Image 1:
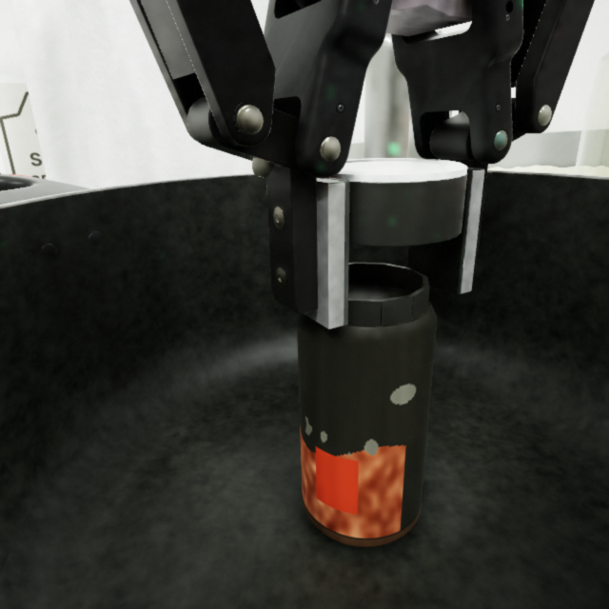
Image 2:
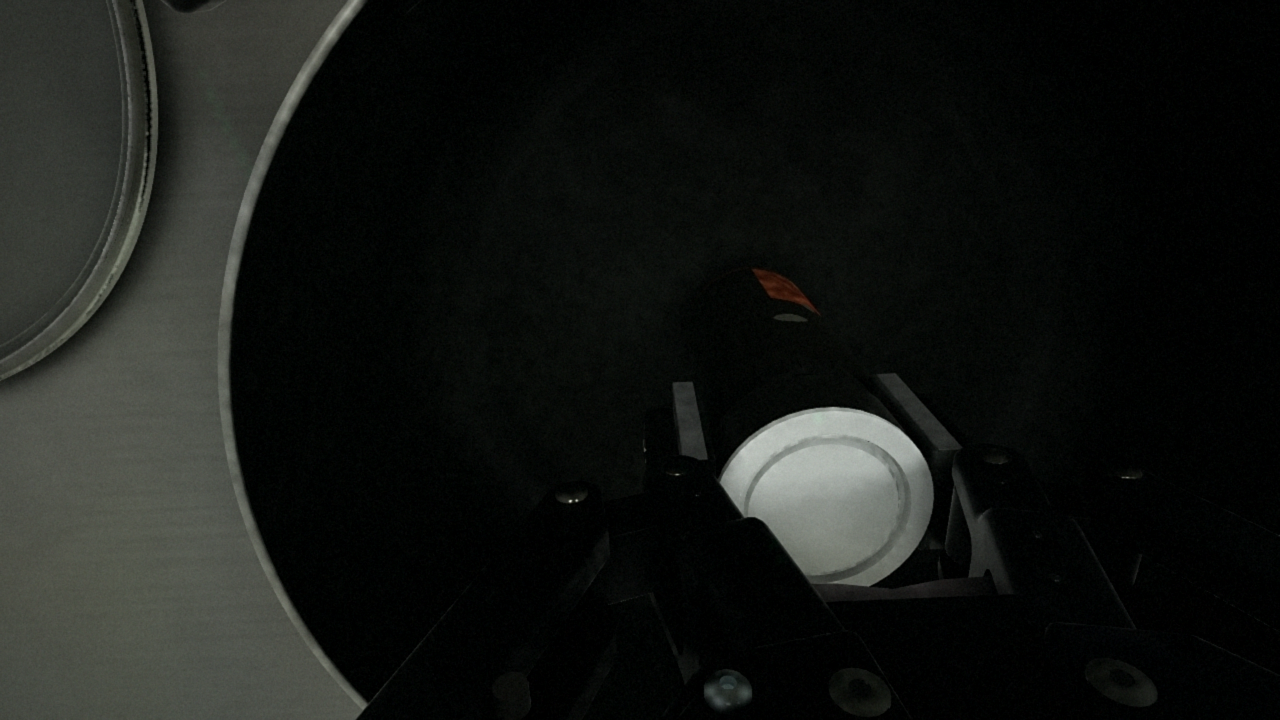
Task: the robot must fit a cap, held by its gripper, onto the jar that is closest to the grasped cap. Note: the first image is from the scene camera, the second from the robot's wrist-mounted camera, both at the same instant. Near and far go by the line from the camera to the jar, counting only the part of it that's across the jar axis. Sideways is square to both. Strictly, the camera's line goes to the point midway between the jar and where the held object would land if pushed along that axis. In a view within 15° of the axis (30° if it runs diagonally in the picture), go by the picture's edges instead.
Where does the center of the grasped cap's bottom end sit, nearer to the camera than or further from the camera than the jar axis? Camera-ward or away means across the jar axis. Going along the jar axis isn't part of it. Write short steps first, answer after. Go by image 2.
Image 2: leading end at (802, 465), jar at (803, 438)
Image 1: leading end at (383, 227), jar at (366, 279)
Let g be the gap along the axis, d the offset away from image 2's camera, and s the offset to the right in image 2
s ≈ -2.9 mm
In image 2 it looks 4.8 mm out along the axis: 0.52 g + 0.85 d + 0.01 s = 4.8
In image 1 it looks 14.3 mm out along the axis: 0.95 g + 0.14 d - 0.28 s = 14.3
Solving: g = 14.7 mm, d = -3.3 mm
=> nearer
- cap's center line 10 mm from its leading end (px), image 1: (384, 191)
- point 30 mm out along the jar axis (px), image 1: (369, 171)
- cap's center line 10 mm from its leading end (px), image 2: (814, 491)
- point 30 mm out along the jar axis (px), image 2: (841, 514)
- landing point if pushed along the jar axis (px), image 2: (787, 432)
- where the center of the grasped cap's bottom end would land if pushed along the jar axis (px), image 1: (381, 278)
